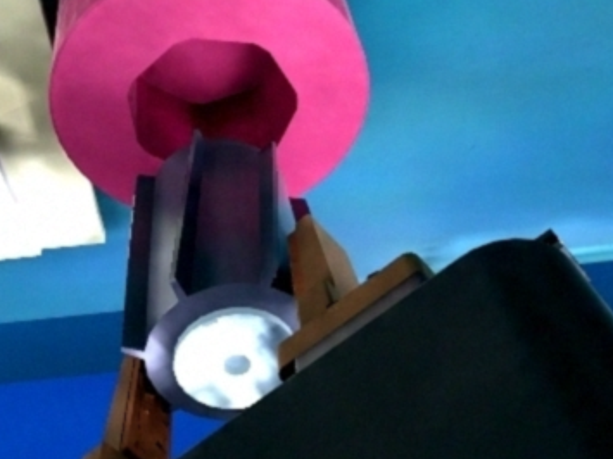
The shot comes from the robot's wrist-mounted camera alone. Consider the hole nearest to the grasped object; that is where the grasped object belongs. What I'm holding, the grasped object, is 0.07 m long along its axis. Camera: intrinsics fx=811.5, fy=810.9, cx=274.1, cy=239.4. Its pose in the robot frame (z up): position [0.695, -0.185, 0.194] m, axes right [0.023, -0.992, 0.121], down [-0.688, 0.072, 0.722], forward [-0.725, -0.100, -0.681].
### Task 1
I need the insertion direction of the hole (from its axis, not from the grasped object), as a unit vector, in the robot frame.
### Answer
[0.00, 0.00, -1.00]
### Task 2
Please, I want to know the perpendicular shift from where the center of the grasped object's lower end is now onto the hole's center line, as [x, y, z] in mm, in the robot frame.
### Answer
[13.3, -0.5, 0.0]
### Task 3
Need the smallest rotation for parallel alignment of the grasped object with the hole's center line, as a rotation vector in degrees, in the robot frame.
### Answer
[1, -13, 0]
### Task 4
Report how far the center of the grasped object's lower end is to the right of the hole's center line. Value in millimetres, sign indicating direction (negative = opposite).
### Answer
-1.2
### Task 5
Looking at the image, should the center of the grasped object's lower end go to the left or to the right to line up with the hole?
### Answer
right
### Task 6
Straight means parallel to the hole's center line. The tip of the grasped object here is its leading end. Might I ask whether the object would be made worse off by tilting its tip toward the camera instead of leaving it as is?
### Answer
No
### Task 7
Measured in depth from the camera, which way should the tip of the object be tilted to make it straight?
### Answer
Toward the camera
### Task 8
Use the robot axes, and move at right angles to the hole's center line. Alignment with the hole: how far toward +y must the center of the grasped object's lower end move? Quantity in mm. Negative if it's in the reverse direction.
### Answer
-0.5
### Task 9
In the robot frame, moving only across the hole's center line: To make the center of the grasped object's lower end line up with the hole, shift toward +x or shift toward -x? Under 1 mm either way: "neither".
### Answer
+x
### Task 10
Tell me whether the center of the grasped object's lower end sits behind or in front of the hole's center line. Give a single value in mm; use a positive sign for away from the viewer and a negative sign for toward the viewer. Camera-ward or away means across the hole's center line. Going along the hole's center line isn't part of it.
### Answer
13.3
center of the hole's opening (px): (213, 110)
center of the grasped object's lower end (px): (218, 200)
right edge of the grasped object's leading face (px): (287, 192)
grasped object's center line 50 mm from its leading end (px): (230, 308)
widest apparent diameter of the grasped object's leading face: 138 px
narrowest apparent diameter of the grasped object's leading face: 118 px
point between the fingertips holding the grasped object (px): (231, 307)
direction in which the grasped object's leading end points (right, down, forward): [-0.11, -0.55, 0.83]
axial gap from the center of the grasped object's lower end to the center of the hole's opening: 24.6 mm
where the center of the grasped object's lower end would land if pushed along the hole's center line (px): (212, 145)
